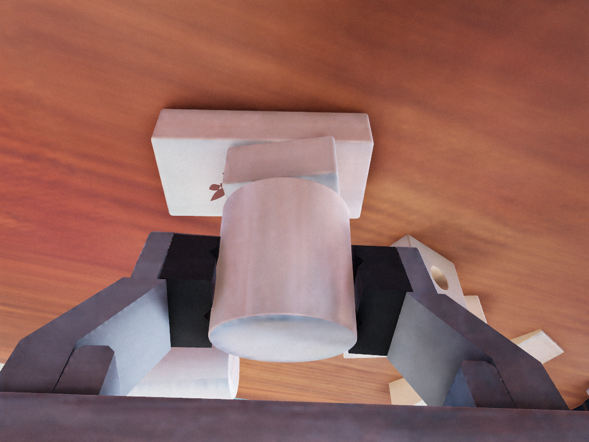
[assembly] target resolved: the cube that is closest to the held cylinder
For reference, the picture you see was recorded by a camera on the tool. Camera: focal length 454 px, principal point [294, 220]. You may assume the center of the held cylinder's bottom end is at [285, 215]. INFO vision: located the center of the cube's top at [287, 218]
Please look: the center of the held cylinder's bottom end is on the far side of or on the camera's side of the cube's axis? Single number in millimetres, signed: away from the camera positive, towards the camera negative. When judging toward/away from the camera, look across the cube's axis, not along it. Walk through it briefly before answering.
Leading end at [285, 215], cube at [287, 218]
Gap along the axis ≈ 12.2 mm
Pushed straight on, it lands at [286, 180]
Its miss has a component of 38.3 px towards the camera
Scale that way ≈ 2.76 px/mm
Offset = 38.3 / 2.76 = 13.9 mm
Final answer: -13.9

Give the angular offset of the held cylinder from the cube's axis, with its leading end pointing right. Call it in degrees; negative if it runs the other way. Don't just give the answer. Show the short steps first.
Leading end at [285, 215]
20 mm back along its center line: [283, 295]
If it were straight, that would be at [285, 286]
The difference has a component of 1.0 px left
At about 4.9 px/mm, that's 1.0 / 4.9 = 0.2 mm
Its tail end leans asin(0.2 / 20) = 1° that way, so its leading end points right
Final answer: +1

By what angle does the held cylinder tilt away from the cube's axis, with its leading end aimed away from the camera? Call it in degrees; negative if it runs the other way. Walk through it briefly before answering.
If it were straight, the held cylinder would be seen about 46° from end-on
It's seen about 56° from end-on
Its tail end leans 56 - 46 = 10° away from the camera, so its leading end points towards the camera
Final answer: -10
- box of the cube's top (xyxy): [220, 171, 345, 257]
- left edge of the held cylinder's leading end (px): [223, 214]
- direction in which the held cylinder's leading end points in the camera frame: [0.01, -0.84, 0.55]
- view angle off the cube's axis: 46 degrees
